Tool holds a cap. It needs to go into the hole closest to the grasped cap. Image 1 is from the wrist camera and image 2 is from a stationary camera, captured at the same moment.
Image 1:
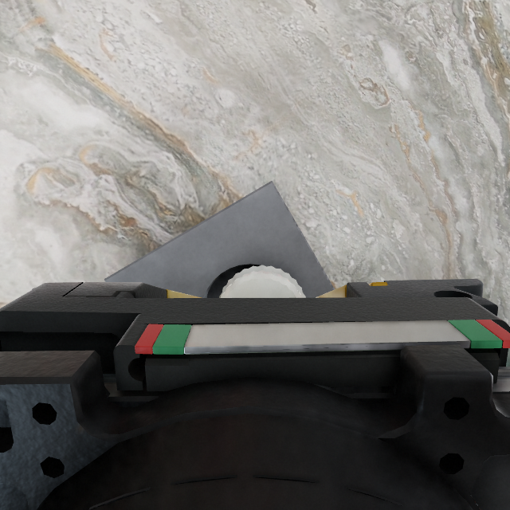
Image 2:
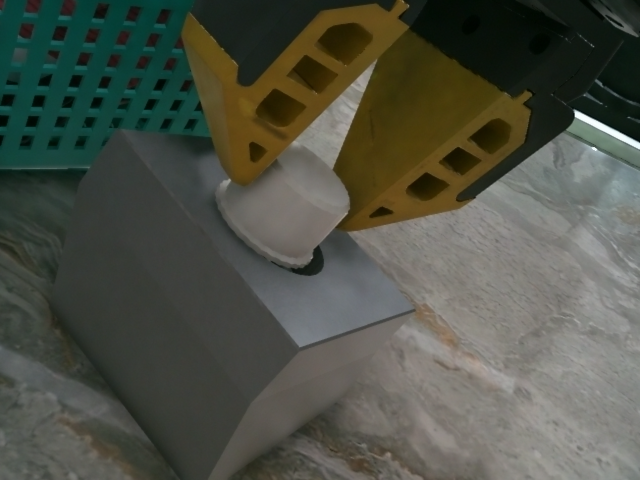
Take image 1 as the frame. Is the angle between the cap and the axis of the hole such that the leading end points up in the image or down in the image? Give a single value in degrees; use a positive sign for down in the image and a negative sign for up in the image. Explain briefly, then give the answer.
Leading end at (262, 309)
10 mm back along its center line: (261, 314)
If it were straight, that would be at (262, 314)
The difference has a component of 0.6 px up in the image
At about 2.89 px/mm, that's 0.6 / 2.89 = 0.2 mm
Its back end leans asin(0.2 / 10) = 1° that way, so its leading end points down in the image
Answer: +1
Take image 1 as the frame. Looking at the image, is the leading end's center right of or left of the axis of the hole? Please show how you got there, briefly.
Leading end at (262, 309), hole at (250, 313)
Gap along the axis ≈ 0.9 mm
Pushed straight in, it lands at (262, 309)
Its miss has a component of 12.1 px right
Scale that way ≈ 2.7 px/mm
Offset = 12.1 / 2.7 = 4.5 mm
Answer: right
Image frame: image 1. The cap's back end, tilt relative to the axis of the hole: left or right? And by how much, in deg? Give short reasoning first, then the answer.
Leading end at (262, 309)
10 mm back along its center line: (261, 314)
If it were straight, that would be at (262, 314)
The difference has a component of 0.5 px left
At about 2.91 px/mm, that's 0.5 / 2.91 = 0.2 mm
Its back end leans asin(0.2 / 10) = 1° that way, so its leading end points right
Answer: left, 1°
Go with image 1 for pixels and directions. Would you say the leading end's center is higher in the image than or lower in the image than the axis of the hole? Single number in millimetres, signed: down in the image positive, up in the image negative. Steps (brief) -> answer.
Leading end at (262, 309), hole at (250, 313)
Gap along the axis ≈ 0.9 mm
Pushed straight in, it lands at (262, 309)
Its miss has a component of 4.1 px up in the image
Scale that way ≈ 2.69 px/mm
Offset = 4.1 / 2.69 = 1.5 mm
Answer: -1.5
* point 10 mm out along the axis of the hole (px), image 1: (249, 318)
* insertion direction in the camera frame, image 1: [0.02, -0.04, 1.00]
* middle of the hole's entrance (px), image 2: (272, 228)
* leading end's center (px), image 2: (263, 224)
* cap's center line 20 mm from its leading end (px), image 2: (308, 173)
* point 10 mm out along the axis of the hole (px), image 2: (293, 203)
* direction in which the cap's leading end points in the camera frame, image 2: [-0.63, 0.68, 0.39]
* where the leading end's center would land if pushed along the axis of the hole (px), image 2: (261, 226)
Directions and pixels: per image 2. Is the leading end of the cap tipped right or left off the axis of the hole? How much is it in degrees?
left, 1°
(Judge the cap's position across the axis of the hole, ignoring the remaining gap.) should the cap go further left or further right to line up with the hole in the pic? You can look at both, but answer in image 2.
further right
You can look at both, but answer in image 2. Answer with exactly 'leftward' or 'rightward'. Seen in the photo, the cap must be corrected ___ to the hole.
rightward
